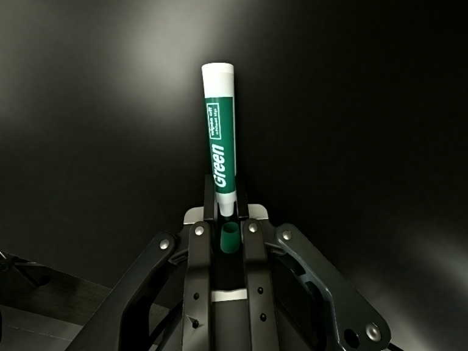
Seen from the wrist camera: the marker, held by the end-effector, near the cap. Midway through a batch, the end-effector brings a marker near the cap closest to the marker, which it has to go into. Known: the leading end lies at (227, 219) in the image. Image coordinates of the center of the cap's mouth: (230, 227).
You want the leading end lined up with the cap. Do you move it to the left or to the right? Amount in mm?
Right, 2.6 mm
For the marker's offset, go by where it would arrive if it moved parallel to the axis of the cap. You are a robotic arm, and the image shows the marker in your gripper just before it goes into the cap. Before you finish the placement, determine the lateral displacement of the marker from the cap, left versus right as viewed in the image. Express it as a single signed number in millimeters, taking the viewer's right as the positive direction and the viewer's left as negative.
-2.6 mm
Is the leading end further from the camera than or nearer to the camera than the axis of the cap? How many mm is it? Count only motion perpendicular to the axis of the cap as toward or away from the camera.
Nearer, 2.1 mm
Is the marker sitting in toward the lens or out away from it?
in
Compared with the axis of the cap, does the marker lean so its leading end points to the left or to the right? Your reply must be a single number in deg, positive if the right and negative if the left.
1
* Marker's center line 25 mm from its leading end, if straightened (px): (226, 194)
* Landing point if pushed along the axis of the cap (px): (227, 229)
